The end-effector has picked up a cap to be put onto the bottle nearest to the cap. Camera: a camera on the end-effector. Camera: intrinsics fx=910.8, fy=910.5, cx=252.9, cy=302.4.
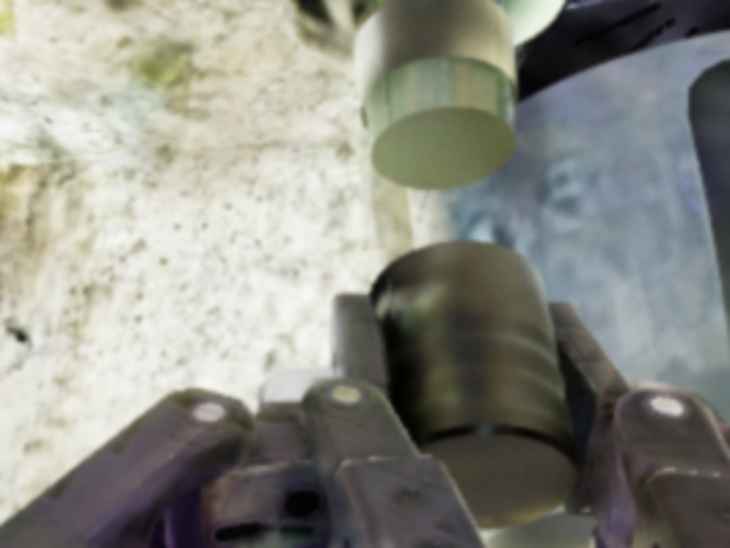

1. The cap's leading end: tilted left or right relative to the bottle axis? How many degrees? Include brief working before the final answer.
Leading end at [454, 301]
30 mm back along its center line: [472, 444]
If it were straight, that would be at [468, 465]
The difference has a component of 5.1 px right
At about 6.39 px/mm, that's 5.1 / 6.39 = 0.8 mm
Its back end leans asin(0.8 / 30) = 2° that way, so its leading end points left
Answer: left, 2 degrees

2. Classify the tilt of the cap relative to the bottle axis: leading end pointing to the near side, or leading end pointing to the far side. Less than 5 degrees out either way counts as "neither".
far side

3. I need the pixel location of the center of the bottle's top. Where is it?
[442, 151]

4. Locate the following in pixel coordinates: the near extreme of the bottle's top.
[438, 107]

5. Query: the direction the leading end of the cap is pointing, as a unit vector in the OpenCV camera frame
[0.05, -0.75, 0.66]

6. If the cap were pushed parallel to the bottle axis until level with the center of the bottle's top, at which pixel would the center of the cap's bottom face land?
[441, 153]
